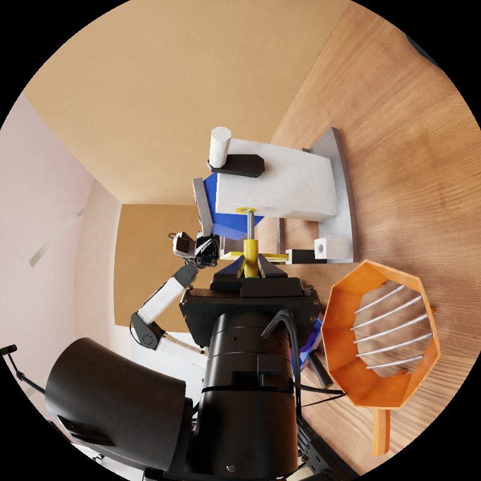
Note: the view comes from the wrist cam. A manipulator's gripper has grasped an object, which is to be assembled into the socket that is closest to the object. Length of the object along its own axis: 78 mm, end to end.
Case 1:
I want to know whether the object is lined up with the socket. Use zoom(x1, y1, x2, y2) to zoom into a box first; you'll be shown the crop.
zoom(210, 170, 310, 270)
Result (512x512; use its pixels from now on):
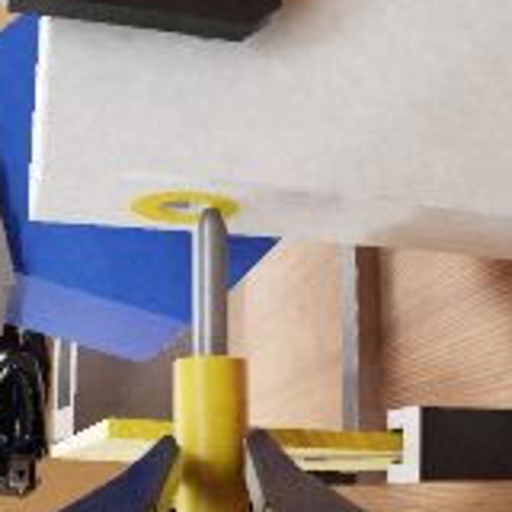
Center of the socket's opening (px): (184, 208)
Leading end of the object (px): (210, 209)
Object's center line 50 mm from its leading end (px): (211, 421)
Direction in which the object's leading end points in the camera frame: [0.01, -0.99, 0.15]
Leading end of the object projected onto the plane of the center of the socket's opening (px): (210, 206)

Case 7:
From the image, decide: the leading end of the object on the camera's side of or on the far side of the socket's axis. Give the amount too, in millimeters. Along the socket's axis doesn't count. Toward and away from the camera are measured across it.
Can't tell exactly from this view: somewhere between 8.0 mm to the camera's side and 4.0 mm to the far side. I'd look again from closer, or from another side.

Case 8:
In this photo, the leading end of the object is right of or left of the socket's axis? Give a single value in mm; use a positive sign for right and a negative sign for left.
6.1

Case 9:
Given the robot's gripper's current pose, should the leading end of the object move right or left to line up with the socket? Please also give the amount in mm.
Left, 6.1 mm
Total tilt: 1°
